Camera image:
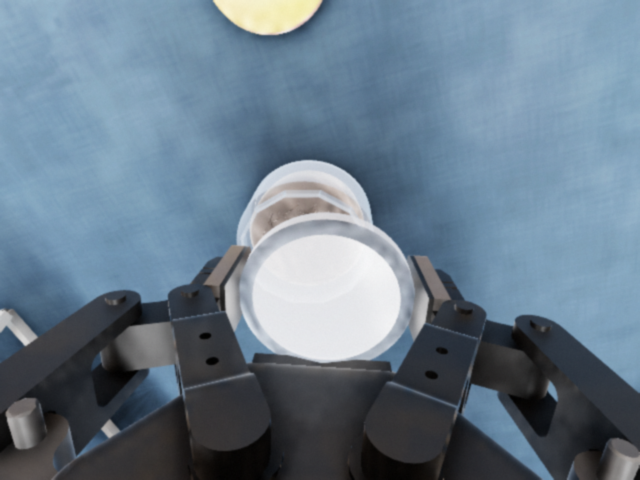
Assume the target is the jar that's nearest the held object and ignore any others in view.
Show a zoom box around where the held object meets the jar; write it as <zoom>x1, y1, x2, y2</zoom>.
<zoom>140, 130, 460, 450</zoom>
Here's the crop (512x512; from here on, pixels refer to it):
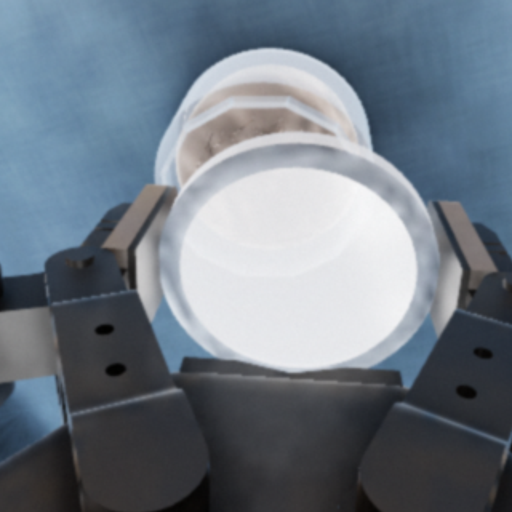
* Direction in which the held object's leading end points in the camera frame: [0.05, -0.42, 0.91]
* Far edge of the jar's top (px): [255, 278]
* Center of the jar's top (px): [263, 196]
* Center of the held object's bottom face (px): [298, 258]
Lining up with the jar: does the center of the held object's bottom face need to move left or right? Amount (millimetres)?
Left, 10.2 mm
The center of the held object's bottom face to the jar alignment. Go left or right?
Left
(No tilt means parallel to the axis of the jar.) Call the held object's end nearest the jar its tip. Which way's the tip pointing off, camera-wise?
Away from the camera.
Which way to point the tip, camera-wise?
Toward the camera.
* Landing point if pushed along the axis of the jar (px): [302, 198]
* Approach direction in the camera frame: [0.05, -0.49, 0.87]
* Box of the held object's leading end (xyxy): [164, 132, 434, 363]
